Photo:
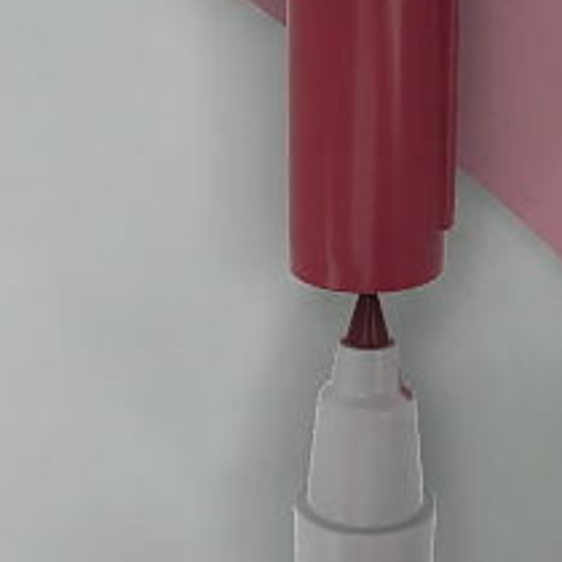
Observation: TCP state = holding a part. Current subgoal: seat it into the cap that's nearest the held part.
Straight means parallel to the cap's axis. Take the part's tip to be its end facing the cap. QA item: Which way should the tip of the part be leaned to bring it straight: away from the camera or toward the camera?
The tip should be leaned 6.6° toward the camera.

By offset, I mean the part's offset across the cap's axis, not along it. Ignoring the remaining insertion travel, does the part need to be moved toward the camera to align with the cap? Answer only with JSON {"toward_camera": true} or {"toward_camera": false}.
{"toward_camera": true}

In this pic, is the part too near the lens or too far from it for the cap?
Too far

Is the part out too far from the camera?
Yes
